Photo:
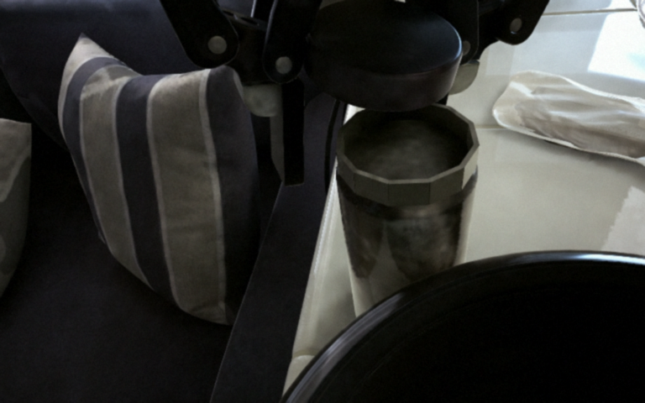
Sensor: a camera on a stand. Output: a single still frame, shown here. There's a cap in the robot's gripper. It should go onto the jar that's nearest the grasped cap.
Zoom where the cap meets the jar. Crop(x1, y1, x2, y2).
crop(170, 0, 470, 300)
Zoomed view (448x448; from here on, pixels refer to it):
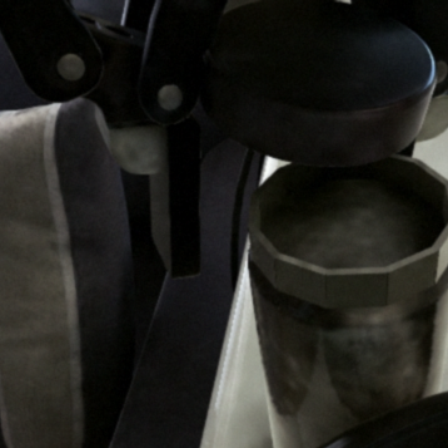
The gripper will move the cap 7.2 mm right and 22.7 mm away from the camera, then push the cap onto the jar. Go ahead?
Not yet. That move goes the wrong way. Tilt the cap's rear end 11 degrees left and 3 degrees away from the camera, pivoting on its bottom. Shift the cap 7.2 mm right and 22.7 mm towards the camera. Then guide it straight on.
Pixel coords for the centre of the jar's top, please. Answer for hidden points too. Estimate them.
x=351, y=205
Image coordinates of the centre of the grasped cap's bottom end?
x=310, y=99
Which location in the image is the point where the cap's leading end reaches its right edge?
x=422, y=111
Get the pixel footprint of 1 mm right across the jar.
5.5
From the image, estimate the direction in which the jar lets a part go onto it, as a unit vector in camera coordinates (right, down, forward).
[0.12, 0.71, 0.69]
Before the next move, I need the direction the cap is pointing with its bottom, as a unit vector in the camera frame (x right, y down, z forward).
[-0.07, 0.67, 0.74]
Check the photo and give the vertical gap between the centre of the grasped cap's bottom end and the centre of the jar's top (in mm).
9.6 mm
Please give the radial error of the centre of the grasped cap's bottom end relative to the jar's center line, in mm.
23.8 mm
